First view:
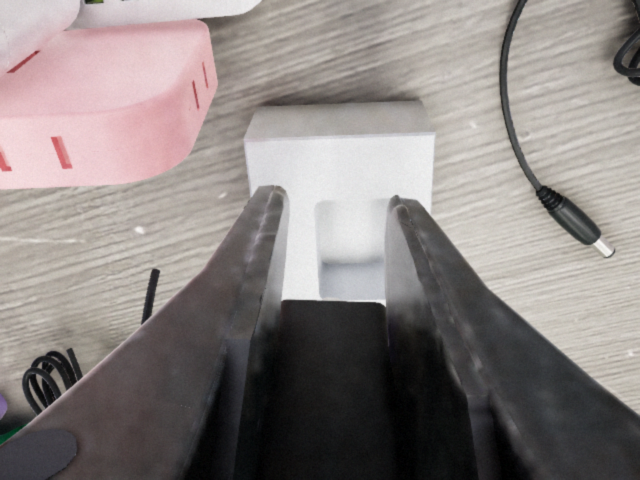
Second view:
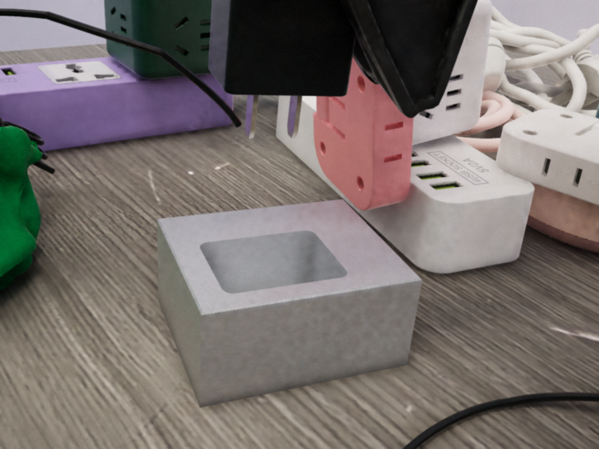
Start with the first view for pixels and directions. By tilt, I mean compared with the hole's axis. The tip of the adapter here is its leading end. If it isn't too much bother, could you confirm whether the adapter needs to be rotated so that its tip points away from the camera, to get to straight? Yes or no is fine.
No
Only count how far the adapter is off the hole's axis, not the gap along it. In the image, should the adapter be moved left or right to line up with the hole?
Right
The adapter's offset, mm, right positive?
-10 mm
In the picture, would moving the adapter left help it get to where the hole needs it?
No
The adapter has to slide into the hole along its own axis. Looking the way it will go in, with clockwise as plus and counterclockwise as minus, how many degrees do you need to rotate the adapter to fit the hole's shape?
-4°
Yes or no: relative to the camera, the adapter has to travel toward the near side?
No
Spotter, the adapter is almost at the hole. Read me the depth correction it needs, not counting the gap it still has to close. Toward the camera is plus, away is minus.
-1 mm
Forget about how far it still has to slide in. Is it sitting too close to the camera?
Yes
